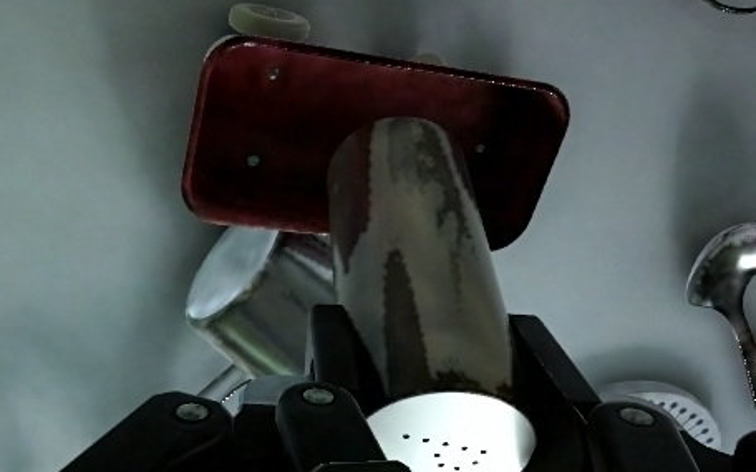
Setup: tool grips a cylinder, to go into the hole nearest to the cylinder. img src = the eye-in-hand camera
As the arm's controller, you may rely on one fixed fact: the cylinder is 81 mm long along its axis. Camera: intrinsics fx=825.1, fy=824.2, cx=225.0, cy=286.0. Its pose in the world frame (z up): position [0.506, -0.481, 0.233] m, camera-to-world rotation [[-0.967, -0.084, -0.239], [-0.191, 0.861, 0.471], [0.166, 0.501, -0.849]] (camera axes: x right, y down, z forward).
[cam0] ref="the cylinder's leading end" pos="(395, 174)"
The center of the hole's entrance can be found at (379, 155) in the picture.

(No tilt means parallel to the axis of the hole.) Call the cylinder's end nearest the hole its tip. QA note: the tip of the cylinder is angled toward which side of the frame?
Right

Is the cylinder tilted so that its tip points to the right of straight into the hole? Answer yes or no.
yes

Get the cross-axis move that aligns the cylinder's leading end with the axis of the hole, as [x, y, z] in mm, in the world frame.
[-0.3, -0.1, 0.0]

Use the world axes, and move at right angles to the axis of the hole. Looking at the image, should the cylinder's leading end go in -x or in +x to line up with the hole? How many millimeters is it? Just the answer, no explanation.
0.3 mm -x

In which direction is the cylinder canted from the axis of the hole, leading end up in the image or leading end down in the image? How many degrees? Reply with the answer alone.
13° up

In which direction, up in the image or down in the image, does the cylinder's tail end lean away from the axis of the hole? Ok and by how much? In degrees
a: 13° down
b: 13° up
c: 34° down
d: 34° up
a

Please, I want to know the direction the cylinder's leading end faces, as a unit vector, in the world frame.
[-0.17, -0.26, -0.95]

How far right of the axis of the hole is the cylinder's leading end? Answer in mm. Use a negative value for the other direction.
-0.4
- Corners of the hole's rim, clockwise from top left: (215, 39), (574, 96), (513, 250), (183, 214)
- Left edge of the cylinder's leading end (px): (327, 170)
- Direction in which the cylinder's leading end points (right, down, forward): [0.05, -0.68, 0.73]
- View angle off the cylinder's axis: 36°
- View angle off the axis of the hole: 29°
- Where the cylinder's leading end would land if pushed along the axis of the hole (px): (378, 155)
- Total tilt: 18°
